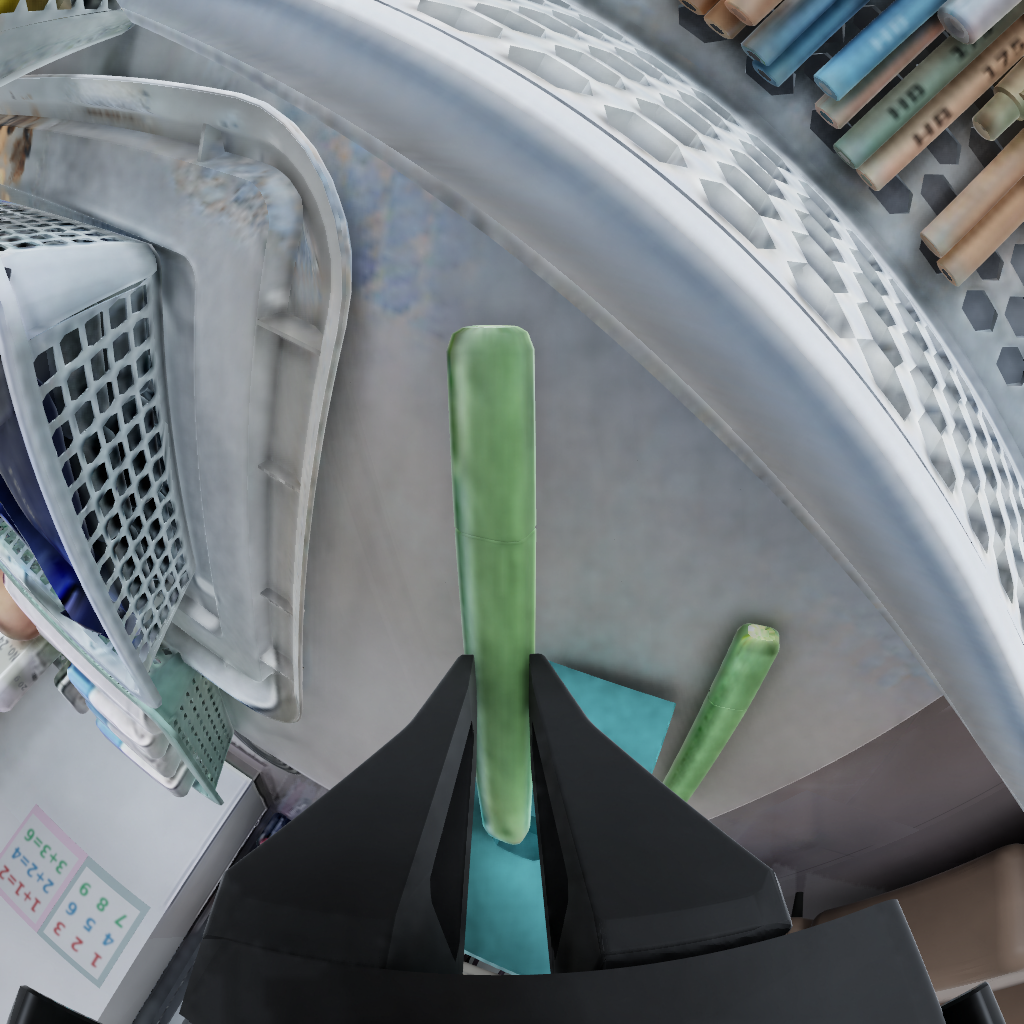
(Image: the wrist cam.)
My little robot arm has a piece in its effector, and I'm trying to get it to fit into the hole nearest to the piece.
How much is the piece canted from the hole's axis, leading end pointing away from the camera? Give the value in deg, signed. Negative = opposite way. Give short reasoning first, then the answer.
Leading end at [506, 832]
50 mm back along its center line: [502, 732]
If it were straight, that would be at [501, 768]
The difference has a component of 37.9 px farther from the camera
At about 3.52 px/mm, that's 37.9 / 3.52 = 10.8 mm
Its rear end leans asin(10.8 / 50) = 12° that way, so its leading end points closer to the camera
Final answer: -12
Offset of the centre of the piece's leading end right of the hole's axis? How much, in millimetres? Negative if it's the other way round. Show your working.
Leading end at [506, 832], hole at [524, 835]
Gap along the axis ≈ 3.3 mm
Pushed straight in, it lands at [507, 835]
Its miss has a component of 17.2 px left
Scale that way ≈ 3.13 px/mm
Offset = 17.2 / 3.13 = 5.5 mm
Final answer: -5.5
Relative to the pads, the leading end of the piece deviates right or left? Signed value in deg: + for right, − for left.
0
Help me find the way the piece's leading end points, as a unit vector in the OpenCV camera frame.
[0.01, 0.91, 0.41]
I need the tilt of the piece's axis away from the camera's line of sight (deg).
31°
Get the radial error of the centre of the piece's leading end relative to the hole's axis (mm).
5.5 mm
